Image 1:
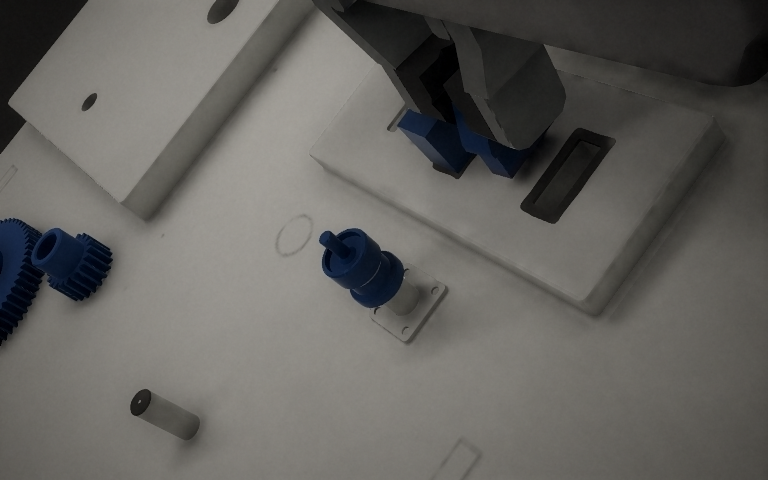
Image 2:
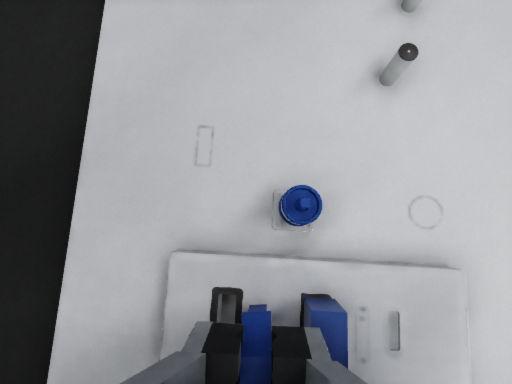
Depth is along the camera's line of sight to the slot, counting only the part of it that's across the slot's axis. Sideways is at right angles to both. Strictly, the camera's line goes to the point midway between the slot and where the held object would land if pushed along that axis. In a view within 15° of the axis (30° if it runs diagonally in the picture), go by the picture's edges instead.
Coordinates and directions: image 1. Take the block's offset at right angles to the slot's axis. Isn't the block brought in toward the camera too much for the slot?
No
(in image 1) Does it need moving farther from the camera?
No.
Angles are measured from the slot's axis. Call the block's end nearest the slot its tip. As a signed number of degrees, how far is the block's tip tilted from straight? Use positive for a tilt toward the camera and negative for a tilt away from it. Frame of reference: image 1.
+2°
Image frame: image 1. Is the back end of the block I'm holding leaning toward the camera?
No.
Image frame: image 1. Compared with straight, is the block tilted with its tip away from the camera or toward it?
It's tilted with its tip toward the camera.
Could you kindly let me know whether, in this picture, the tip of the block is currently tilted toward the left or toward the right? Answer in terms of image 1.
The tip is tilted toward the left.
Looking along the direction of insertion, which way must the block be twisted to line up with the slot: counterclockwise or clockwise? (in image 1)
clockwise
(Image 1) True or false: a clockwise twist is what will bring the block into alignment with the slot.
True
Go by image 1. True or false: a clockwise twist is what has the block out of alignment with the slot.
False
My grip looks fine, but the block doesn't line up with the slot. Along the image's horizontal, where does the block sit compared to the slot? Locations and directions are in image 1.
To the left of it.
